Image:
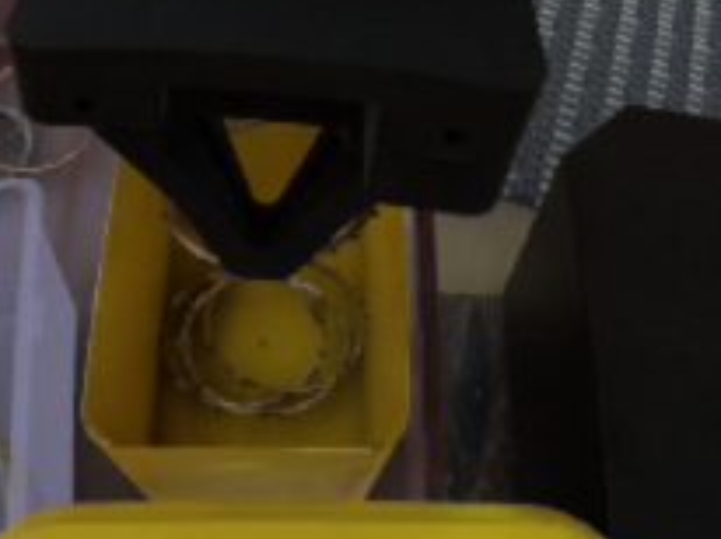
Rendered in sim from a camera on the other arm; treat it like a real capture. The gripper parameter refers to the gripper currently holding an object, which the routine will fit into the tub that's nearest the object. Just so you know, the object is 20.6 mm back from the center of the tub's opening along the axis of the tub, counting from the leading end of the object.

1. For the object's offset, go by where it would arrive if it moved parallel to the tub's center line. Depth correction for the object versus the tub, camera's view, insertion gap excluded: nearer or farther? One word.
nearer
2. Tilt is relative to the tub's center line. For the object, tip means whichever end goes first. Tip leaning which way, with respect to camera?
Toward the camera.
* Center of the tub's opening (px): (253,239)
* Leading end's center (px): (272,188)
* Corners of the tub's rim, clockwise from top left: (132,81), (395,83), (404,454), (82,447)
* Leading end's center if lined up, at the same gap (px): (249,195)
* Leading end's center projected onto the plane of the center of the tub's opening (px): (274,232)
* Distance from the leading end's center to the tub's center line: 6.1 mm
